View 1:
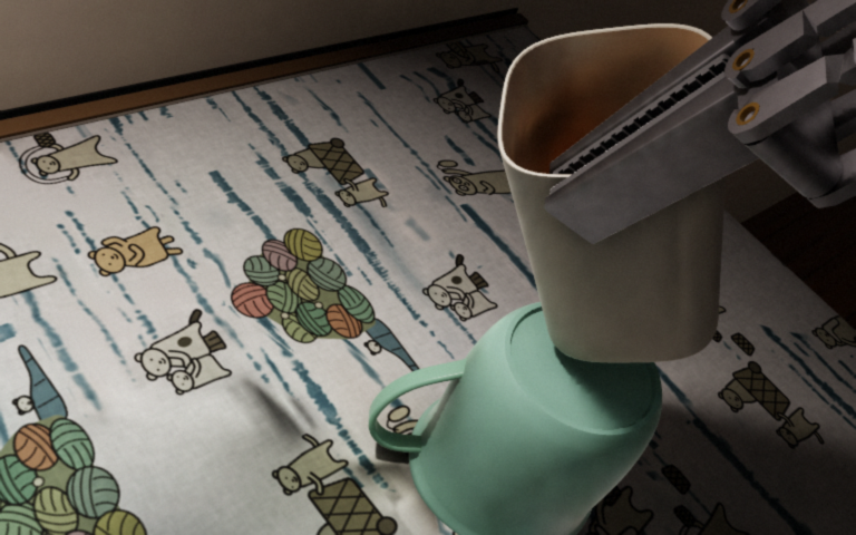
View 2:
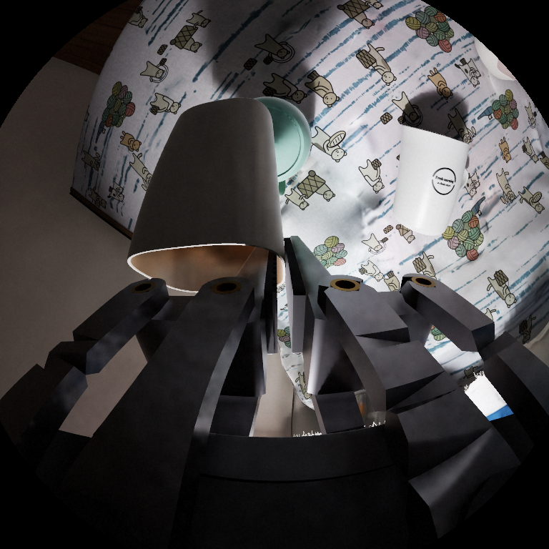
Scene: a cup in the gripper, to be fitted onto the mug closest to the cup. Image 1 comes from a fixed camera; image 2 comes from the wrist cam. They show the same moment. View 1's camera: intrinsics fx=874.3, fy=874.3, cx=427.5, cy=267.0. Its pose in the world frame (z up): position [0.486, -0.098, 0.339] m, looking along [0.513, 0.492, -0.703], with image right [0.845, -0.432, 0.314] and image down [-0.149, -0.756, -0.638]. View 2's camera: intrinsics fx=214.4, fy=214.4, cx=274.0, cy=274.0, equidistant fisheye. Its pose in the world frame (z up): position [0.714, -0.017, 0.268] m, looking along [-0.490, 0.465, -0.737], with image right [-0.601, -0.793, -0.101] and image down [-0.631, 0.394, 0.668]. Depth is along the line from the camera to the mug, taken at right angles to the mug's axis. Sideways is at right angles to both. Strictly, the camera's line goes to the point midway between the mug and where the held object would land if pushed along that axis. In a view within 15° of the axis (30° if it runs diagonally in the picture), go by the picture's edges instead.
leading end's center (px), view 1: (630, 296)
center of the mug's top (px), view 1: (584, 363)
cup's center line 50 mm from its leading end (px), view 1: (622, 212)
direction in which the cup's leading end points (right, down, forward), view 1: [0.23, 0.63, 0.74]
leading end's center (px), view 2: (227, 136)
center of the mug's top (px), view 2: (263, 143)
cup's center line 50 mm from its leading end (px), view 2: (219, 187)
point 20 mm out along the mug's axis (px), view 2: (259, 146)
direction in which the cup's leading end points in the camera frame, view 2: [-0.04, -0.96, 0.29]
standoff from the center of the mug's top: 22.1 mm
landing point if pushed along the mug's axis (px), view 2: (235, 134)
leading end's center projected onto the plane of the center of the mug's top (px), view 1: (605, 328)

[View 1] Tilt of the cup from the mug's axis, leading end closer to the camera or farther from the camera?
farther

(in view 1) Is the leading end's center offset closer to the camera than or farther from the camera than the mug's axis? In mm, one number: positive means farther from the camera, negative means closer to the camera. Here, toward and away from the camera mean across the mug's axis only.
24.4

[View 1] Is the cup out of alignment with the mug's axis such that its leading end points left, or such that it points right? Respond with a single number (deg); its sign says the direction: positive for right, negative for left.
24

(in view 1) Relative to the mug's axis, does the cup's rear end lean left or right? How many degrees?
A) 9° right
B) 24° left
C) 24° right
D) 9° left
B

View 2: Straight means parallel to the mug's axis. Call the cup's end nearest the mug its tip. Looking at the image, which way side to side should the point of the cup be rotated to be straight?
Right
